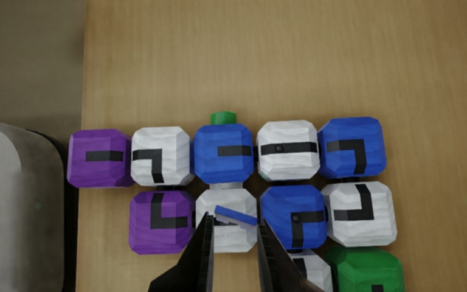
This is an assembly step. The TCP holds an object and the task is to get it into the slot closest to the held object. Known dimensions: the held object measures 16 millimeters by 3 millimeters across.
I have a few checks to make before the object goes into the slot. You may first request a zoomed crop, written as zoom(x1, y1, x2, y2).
zoom(180, 160, 280, 260)
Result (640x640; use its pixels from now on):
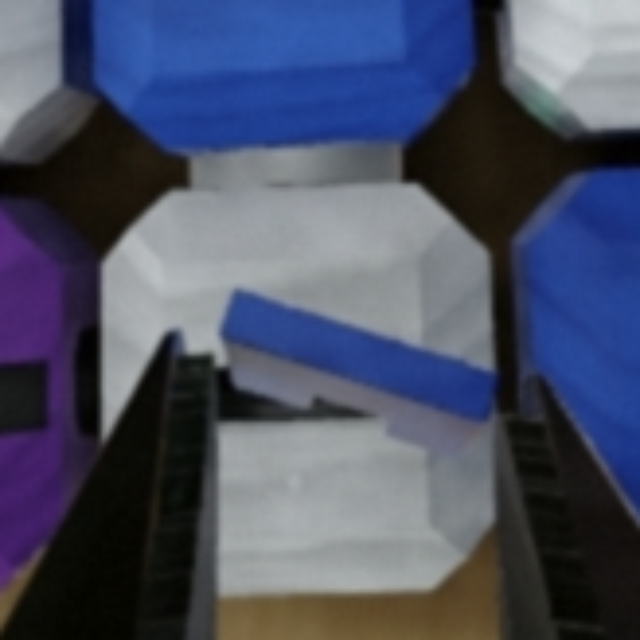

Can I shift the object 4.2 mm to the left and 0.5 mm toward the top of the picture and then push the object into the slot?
Not yet. Swing the object's rear end 2 degrees to the left and 13 degrees toward the bottom of the picture, pivoting on its leading end. Turn it 19 degrees anticlockwise, as seen from its rear end. Then make that move, and push it straight in.

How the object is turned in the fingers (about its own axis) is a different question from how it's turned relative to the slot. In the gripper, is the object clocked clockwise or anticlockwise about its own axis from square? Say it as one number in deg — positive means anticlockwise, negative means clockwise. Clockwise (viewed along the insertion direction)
-18

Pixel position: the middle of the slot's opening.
x=292, y=393

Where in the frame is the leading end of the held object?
x=351, y=406

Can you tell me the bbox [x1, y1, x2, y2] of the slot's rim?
[174, 362, 411, 424]

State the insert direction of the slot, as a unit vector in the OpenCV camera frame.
[0.03, 0.17, 0.98]

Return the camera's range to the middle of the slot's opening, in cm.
12.8 cm

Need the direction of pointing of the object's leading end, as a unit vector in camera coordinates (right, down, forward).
[-0.01, 0.40, 0.92]

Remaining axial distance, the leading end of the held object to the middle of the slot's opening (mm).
Unclear when looking along the axis: roughly 0 to 9 mm. A side view would settle it.

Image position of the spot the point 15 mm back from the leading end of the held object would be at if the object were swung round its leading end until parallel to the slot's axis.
x=345, y=434

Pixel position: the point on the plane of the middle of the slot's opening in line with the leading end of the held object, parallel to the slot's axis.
x=353, y=401

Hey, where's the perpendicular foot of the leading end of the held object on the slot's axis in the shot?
x=289, y=398
